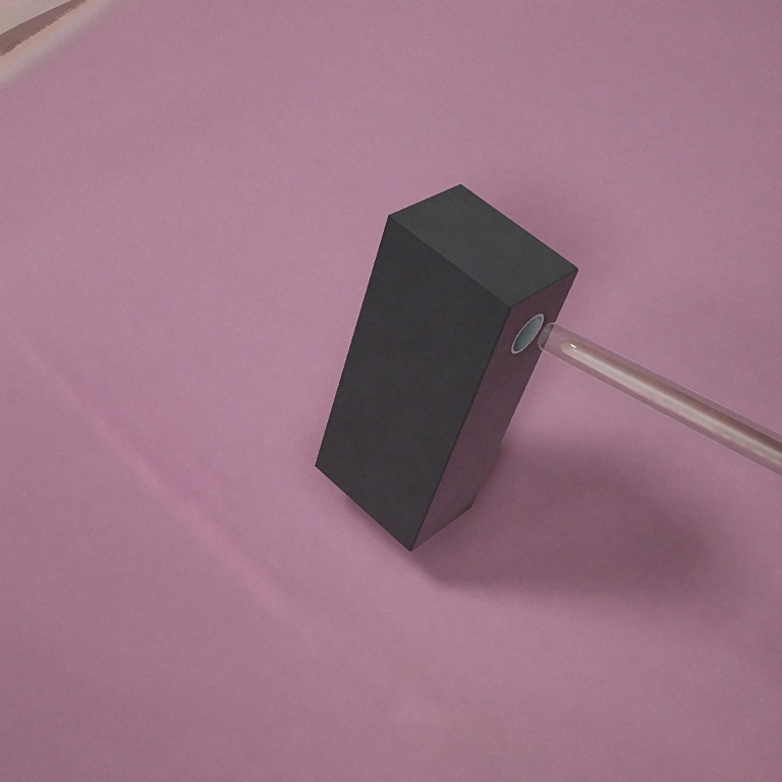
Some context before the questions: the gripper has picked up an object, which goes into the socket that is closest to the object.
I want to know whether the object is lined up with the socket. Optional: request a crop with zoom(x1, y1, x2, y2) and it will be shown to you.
zoom(480, 250, 650, 420)
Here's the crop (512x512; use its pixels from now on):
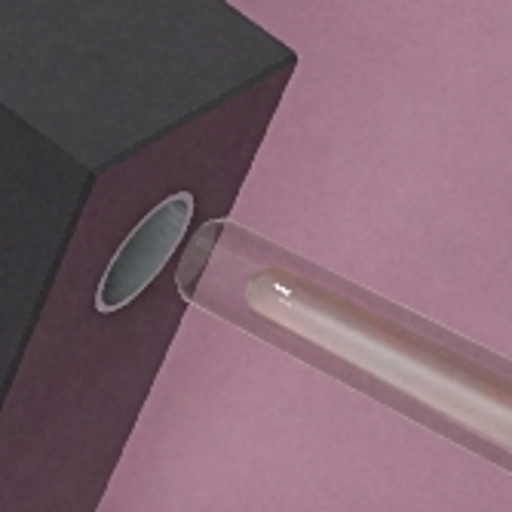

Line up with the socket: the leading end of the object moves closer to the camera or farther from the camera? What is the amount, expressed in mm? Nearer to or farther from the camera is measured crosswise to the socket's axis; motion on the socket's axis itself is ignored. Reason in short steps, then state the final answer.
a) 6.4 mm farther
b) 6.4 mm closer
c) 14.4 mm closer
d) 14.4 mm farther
Leading end at (196, 253), socket at (144, 252)
Gap along the axis ≈ 5.3 mm
Pushed straight in, it lands at (141, 212)
Its miss has a component of 27.2 px closer to the camera
Scale that way ≈ 4.23 px/mm
Offset = 27.2 / 4.23 = 6.4 mm
Final answer: a

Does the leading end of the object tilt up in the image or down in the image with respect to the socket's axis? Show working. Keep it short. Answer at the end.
Leading end at (196, 253)
20 mm back along its center line: (433, 375)
If it were straight, that would be at (409, 415)
The difference has a component of 46.3 px up in the image
At about 14.16 px/mm, that's 46.3 / 14.16 = 3.3 mm
Its back end leans asin(3.3 / 20) = 9° that way, so its leading end points down in the image
Final answer: down

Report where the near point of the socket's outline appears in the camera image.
(128, 240)

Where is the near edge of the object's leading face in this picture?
(183, 244)

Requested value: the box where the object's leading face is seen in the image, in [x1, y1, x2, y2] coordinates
[170, 212, 221, 295]

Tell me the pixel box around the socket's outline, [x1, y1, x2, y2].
[102, 199, 187, 305]

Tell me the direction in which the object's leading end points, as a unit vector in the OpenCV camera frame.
[-0.79, -0.45, 0.42]
